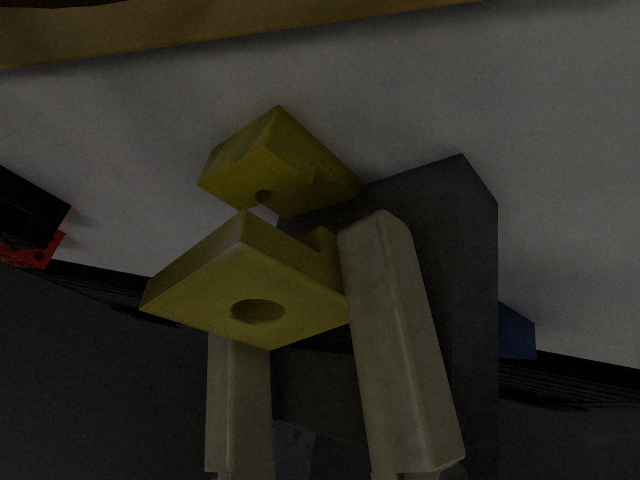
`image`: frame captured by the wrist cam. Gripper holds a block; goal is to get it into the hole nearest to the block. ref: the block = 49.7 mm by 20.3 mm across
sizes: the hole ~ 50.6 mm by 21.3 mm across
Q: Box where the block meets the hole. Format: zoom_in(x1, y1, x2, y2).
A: zoom_in(140, 110, 440, 410)
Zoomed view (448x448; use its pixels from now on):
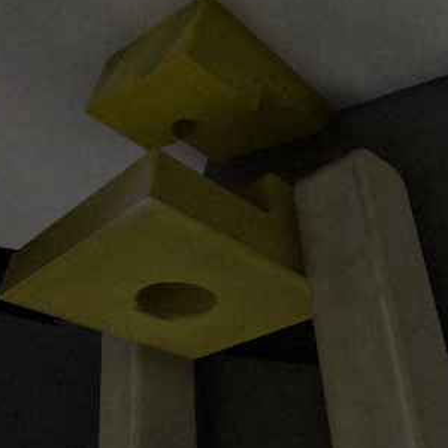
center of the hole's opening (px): [293, 319]
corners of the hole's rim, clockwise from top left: [237, 282], [384, 276], [372, 371], [219, 354]
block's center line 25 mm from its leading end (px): [184, 258]
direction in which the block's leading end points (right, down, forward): [0.68, 0.43, 0.59]
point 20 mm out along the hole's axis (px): [238, 294]
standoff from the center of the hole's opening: 12.5 mm
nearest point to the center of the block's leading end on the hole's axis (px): [260, 304]
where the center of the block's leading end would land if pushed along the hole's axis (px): [297, 310]
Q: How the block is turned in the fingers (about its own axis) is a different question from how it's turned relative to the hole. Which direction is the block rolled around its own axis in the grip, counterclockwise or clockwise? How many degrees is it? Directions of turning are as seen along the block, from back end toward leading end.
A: 2 degrees counterclockwise
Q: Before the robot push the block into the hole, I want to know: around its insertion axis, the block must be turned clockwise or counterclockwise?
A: Clockwise
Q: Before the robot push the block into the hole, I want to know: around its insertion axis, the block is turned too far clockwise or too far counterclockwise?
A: Too far counterclockwise
